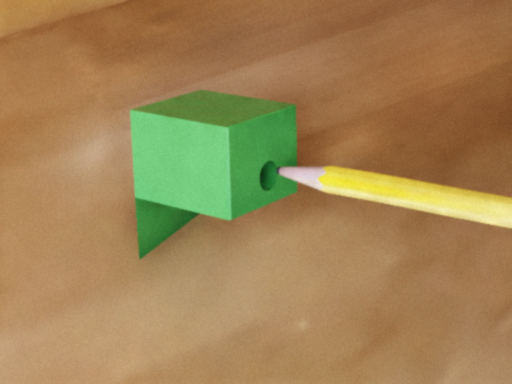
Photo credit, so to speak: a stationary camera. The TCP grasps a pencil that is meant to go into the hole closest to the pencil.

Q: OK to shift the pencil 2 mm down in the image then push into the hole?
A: No. Tilt the pencil's tail end 4.0 deg closer to the camera, pivoting on its leading end. Then make that move, and slide it straight in.
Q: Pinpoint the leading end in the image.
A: [276, 170]
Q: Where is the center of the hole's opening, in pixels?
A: [268, 175]
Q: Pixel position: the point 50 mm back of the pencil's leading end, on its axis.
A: [439, 201]
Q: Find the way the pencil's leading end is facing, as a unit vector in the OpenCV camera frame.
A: [-0.83, -0.17, 0.54]
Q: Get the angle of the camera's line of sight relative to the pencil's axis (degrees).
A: 58.3 deg
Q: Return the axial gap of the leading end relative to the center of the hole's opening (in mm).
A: 3 mm
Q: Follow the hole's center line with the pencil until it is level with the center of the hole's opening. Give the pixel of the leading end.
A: [269, 168]
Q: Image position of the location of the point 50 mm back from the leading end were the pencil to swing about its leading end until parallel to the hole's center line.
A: [433, 202]
